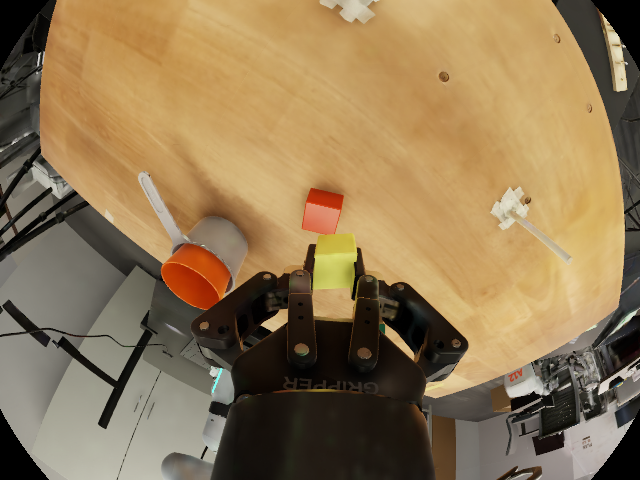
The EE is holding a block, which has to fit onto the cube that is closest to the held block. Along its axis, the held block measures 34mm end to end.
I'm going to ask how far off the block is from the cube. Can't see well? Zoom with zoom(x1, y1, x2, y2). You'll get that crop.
zoom(280, 160, 420, 300)
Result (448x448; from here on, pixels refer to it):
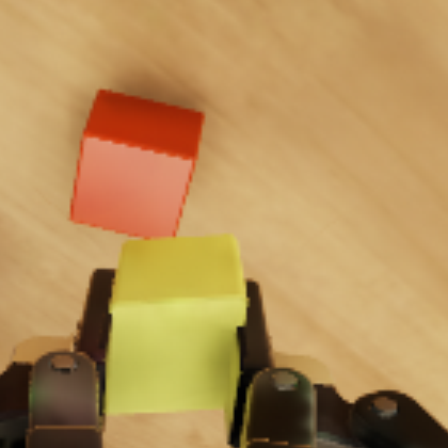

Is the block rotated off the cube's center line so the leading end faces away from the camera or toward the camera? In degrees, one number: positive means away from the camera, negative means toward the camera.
16

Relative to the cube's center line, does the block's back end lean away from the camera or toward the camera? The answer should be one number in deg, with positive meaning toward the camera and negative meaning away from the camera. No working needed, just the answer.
16

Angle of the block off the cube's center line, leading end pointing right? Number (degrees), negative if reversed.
-3

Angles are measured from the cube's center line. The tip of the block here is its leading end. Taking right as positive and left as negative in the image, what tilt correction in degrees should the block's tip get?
3°

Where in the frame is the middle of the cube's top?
[129, 192]

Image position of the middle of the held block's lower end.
[173, 287]

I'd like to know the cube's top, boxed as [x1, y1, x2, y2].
[67, 132, 197, 247]

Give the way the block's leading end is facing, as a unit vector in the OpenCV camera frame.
[0.06, -0.40, 0.91]

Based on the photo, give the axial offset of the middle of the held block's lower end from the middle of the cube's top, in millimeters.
37.9 mm

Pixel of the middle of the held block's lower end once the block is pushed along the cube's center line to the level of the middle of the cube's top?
[188, 201]
